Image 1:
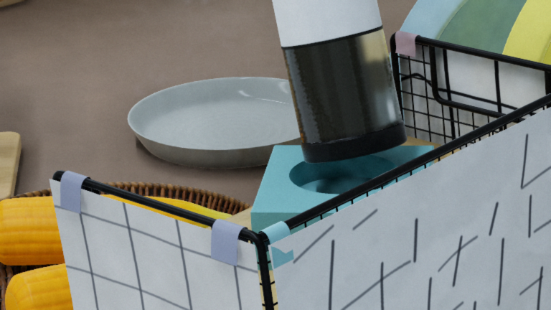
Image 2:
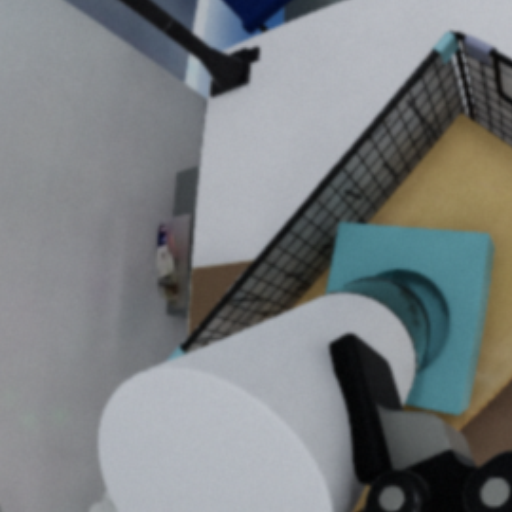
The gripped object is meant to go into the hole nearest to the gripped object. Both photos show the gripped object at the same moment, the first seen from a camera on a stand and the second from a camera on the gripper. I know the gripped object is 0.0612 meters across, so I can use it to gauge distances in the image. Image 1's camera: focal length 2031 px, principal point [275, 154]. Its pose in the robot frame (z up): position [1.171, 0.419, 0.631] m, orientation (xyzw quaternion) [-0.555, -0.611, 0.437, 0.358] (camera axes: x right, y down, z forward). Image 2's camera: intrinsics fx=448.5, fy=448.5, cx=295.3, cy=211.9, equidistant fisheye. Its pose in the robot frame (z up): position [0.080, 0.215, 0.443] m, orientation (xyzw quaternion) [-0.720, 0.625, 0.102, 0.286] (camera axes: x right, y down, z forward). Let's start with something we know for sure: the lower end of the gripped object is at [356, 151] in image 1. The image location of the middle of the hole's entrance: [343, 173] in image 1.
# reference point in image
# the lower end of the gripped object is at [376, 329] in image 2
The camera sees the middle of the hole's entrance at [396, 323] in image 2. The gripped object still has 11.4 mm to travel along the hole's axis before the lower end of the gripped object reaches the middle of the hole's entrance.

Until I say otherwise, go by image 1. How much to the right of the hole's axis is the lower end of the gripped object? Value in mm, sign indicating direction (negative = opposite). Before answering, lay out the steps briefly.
Leading end at [356, 151], hole at [343, 173]
Gap along the axis ≈ 11.4 mm
Pushed straight in, it lands at [356, 169]
Its miss has a component of 12.9 px to the right
Scale that way ≈ 1.72 px/mm
Offset = 12.9 / 1.72 = 7.5 mm
Final answer: 7.5
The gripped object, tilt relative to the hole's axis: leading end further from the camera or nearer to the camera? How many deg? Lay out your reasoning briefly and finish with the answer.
If it were straight, the gripped object would be seen about 69° from end-on
It's seen about 83° from end-on
Its rear end leans 83 - 69 = 14° further from the camera, so its leading end points nearer to the camera
Final answer: nearer, 14°
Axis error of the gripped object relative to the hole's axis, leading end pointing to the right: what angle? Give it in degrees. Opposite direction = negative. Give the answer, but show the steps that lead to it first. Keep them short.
Leading end at [356, 151]
50 mm back along its center line: [338, 67]
If it were straight, that would be at [353, 69]
The difference has a component of 14.7 px to the left
At about 1.74 px/mm, that's 14.7 / 1.74 = 8.4 mm
Its rear end leans asin(8.4 / 50) = 10° that way, so its leading end points to the right
Final answer: 10
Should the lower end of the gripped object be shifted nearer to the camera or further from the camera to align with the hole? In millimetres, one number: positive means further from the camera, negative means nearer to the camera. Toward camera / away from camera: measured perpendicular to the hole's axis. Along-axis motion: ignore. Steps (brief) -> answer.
Image 1: leading end at [356, 151], hole at [343, 173]
Image 2: leading end at [376, 329], hole at [396, 323]
Let g be the gap along the axis, d the offset away from image 1's camera, and s the offset to the right in image 1
s ≈ 7.5 mm
In image 1 it looks 12.4 mm out along the axis: 0.93 g + 0.37 d = 12.4
In image 2 it looks 5.8 mm across the axis (down is positive): 0.99 d + 0.14 s = 5.8
Solving: g = 11.4 mm, d = 4.8 mm
Final answer: -4.8
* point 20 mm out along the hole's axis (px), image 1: [342, 140]
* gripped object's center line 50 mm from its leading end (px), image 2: [355, 351]
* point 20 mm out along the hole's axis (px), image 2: [384, 320]
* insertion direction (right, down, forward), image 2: [0.50, 0.28, 0.82]
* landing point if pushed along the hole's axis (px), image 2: [383, 330]
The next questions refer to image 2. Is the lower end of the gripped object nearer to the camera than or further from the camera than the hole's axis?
further
